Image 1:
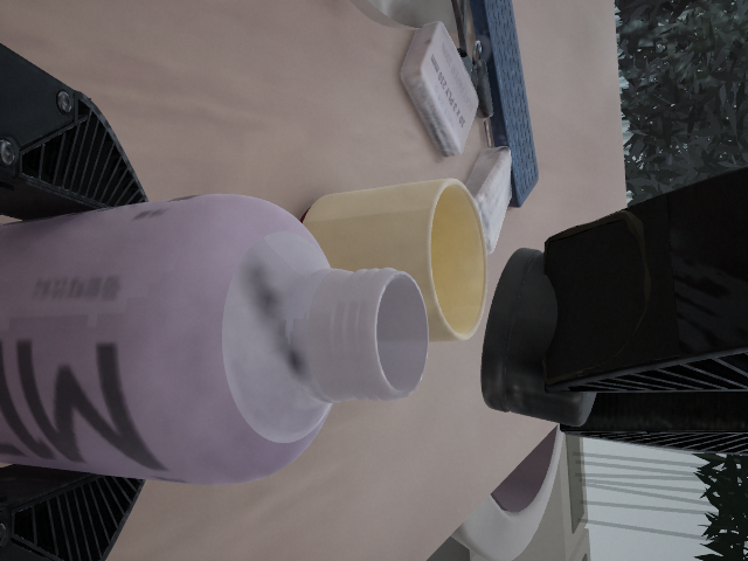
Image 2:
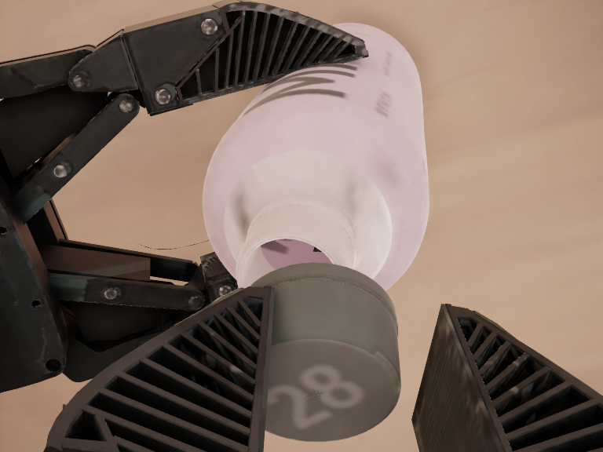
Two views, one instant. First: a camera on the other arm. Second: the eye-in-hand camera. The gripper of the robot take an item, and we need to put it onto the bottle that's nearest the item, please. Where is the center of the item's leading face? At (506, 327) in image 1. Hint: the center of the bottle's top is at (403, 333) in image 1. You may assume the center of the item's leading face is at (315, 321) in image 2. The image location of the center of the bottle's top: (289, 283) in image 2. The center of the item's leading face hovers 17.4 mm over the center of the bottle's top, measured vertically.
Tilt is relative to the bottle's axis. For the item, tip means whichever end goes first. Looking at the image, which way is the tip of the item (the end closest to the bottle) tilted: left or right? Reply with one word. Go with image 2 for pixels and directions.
left
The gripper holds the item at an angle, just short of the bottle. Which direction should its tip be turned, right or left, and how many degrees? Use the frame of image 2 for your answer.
Right, 9 degrees
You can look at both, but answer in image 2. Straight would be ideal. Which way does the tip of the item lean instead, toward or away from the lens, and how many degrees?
Toward the lens, 10°
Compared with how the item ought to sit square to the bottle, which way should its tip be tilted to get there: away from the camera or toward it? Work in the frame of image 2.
Away from the camera
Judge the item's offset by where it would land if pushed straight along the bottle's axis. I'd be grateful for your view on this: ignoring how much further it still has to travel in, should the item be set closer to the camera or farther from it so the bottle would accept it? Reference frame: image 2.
farther
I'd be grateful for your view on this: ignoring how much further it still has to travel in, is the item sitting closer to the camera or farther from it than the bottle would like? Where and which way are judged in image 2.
closer
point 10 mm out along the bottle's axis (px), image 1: (452, 333)
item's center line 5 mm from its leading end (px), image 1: (532, 333)
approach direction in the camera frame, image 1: [-0.88, 0.05, 0.47]
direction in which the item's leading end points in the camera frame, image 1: [-0.89, -0.18, 0.42]
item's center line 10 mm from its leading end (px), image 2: (315, 362)
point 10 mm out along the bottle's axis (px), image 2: (281, 308)
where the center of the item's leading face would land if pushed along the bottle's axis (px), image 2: (326, 274)
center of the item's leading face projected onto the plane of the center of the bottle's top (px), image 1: (421, 328)
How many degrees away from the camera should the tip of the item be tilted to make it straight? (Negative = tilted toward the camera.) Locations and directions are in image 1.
4°
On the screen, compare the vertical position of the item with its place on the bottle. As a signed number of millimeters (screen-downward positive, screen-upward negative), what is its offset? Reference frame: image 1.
-0.9 mm
